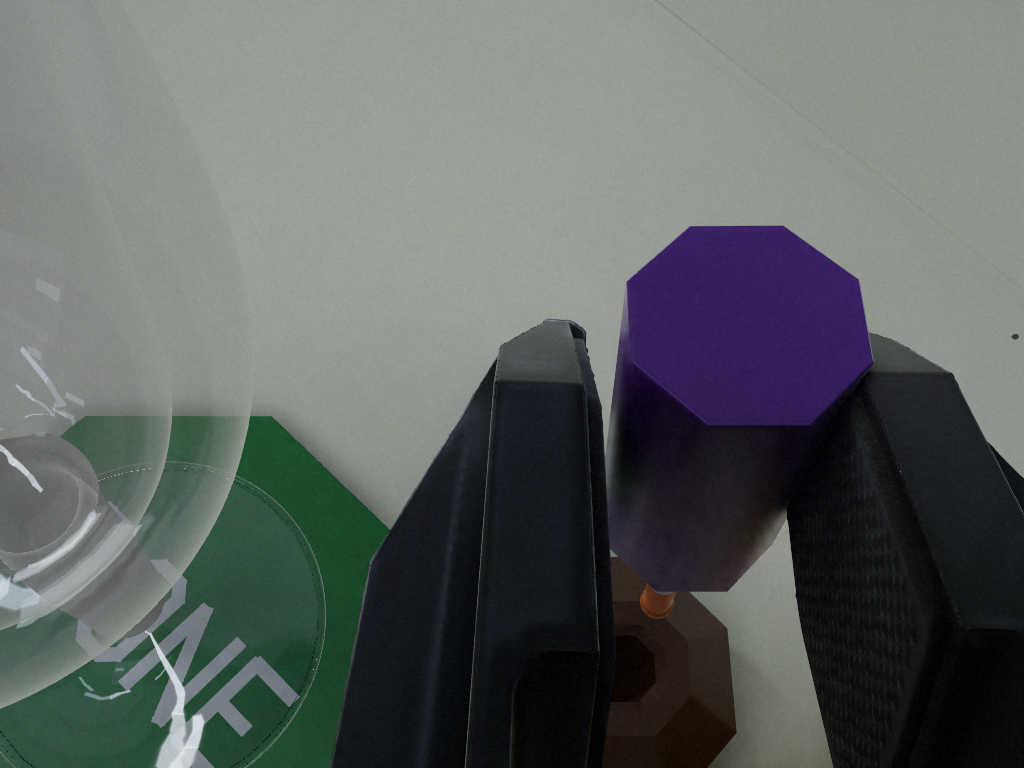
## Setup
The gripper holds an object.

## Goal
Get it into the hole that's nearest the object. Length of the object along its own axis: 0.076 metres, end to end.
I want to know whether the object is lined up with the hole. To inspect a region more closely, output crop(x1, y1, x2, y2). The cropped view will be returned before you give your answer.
crop(520, 450, 780, 710)
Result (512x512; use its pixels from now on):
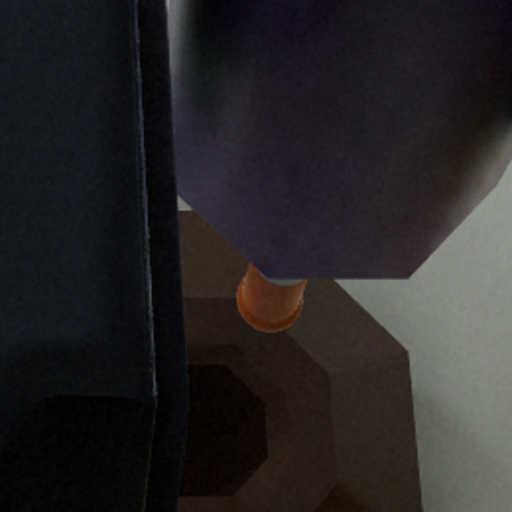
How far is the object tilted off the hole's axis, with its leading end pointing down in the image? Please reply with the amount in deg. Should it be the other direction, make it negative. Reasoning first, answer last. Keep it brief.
Leading end at (266, 308)
50 mm back along its center line: (359, 19)
If it were straight, that would be at (499, 83)
The difference has a component of 63.3 px up in the image
At about 19.27 px/mm, that's 63.3 / 19.27 = 3.3 mm
Its rear end leans asin(3.3 / 50) = 4° that way, so its leading end points down in the image
Final answer: 4
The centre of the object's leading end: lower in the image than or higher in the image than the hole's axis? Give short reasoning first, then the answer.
Leading end at (266, 308), hole at (206, 426)
Gap along the axis ≈ 32.2 mm
Pushed straight in, it lands at (180, 391)
Its miss has a component of 35.3 px up in the image
Scale that way ≈ 11.98 px/mm
Offset = 35.3 / 11.98 = 2.9 mm
Final answer: higher
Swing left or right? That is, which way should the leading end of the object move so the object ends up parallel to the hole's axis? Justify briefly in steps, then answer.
Leading end at (266, 308)
50 mm back along its center line: (359, 19)
If it were straight, that would be at (499, 83)
The difference has a component of 130.8 px left
At about 19.76 px/mm, that's 130.8 / 19.76 = 6.6 mm
Its rear end leans asin(6.6 / 50) = 8° that way, so its leading end points right
Final answer: left
